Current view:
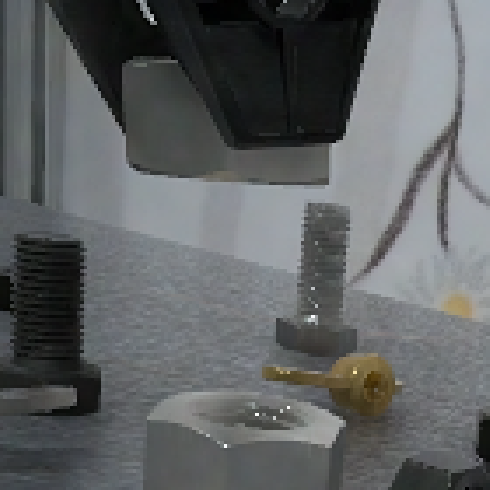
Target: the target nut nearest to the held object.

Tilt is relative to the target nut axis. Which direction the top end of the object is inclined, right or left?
It is inclined to the left.
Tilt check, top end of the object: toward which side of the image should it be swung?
Right
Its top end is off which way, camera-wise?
Away from the camera.
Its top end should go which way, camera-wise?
Toward the camera.
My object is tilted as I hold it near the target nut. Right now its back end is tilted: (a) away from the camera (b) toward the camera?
a
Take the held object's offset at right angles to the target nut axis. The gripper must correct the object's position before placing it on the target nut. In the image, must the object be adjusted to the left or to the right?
To the right
